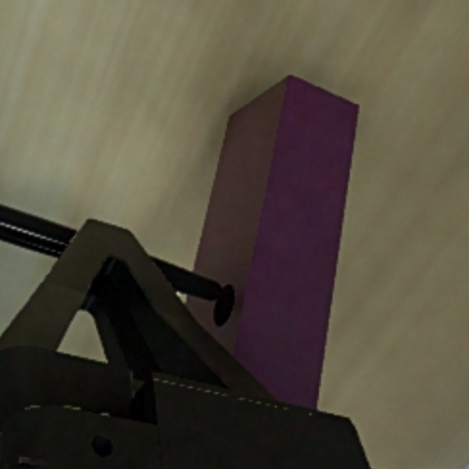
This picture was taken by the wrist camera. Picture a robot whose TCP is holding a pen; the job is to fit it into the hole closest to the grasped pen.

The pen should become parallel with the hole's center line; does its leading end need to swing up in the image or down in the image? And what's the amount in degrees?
down, 1°

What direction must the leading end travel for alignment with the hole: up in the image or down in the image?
down

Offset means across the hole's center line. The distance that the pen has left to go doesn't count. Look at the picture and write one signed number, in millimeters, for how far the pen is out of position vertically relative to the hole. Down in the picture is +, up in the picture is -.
-3 mm

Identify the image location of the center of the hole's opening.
(223, 305)

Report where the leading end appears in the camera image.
(220, 293)

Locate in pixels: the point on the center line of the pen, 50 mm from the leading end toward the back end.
(52, 238)

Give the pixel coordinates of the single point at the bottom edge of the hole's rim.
(217, 326)

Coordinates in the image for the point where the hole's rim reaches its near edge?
(232, 308)

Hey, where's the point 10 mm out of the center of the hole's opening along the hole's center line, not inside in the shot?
(192, 294)

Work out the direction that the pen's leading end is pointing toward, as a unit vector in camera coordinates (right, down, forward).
[0.91, 0.35, 0.23]

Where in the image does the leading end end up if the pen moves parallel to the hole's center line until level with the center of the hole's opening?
(224, 294)

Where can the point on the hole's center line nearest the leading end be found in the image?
(219, 303)
